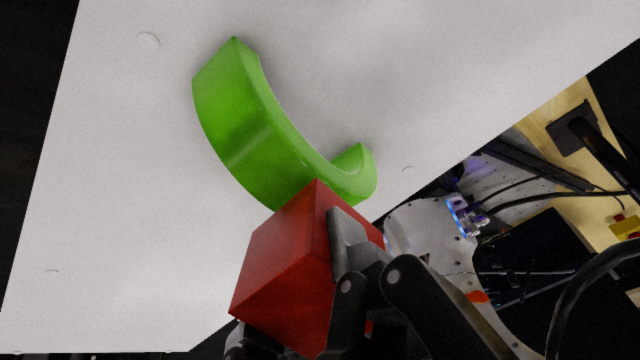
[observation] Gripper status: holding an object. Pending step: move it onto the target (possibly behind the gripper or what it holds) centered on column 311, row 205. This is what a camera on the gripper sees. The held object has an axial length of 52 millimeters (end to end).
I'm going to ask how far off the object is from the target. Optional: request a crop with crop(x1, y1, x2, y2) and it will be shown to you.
crop(180, 100, 440, 360)
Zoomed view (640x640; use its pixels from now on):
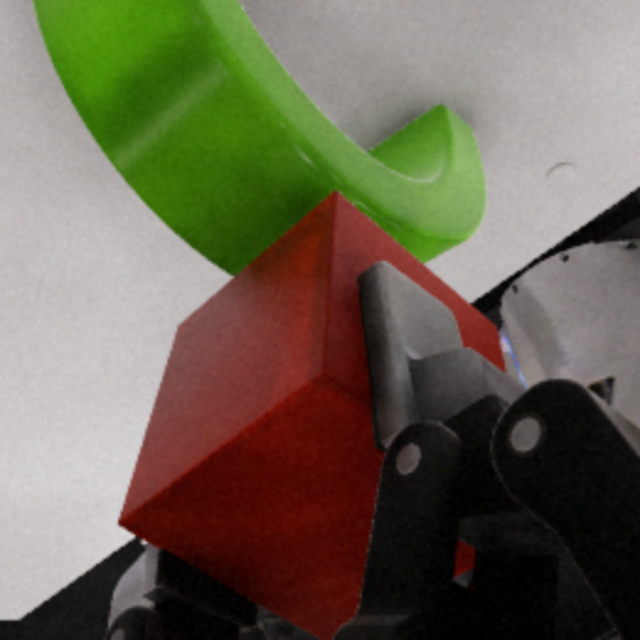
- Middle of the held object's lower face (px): (337, 325)
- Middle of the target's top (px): (323, 258)
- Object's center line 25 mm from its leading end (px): (334, 410)
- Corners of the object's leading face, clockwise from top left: (177, 325), (335, 188), (498, 326), (338, 436)
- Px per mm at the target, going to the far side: 2.3
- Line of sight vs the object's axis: 41 degrees
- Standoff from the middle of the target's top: 20 mm
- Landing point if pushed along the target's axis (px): (324, 253)
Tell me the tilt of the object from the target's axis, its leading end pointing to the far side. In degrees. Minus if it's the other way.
21
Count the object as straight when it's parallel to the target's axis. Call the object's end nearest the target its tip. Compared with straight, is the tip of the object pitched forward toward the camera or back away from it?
The tip is pitched back away from the camera.
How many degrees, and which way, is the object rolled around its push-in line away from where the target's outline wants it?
4° counterclockwise.
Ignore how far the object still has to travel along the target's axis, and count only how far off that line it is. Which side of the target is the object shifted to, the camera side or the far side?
The camera side, 2 mm.
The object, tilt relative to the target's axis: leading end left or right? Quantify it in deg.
8 degrees right
